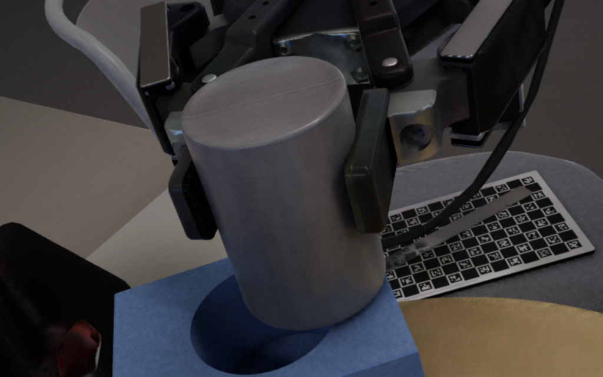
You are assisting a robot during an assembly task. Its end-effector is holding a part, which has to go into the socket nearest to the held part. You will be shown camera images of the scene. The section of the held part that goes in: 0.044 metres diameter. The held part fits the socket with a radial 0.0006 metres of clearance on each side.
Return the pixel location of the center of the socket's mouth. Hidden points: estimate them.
(263, 313)
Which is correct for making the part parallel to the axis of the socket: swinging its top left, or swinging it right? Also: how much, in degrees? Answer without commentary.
left, 1.3°
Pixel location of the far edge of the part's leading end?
(296, 235)
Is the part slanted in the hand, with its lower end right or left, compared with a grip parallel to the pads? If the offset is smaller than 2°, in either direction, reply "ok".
ok
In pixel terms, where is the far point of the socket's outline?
(249, 267)
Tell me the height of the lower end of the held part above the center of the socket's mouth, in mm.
2 mm
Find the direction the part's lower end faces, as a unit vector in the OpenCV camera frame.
[0.23, 0.79, 0.57]
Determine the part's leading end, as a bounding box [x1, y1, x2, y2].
[242, 229, 386, 332]
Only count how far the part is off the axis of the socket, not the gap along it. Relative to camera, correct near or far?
Near
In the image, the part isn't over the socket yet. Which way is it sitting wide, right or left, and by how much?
Right, 17 mm
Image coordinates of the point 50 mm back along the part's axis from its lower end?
(271, 136)
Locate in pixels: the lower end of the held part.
(313, 277)
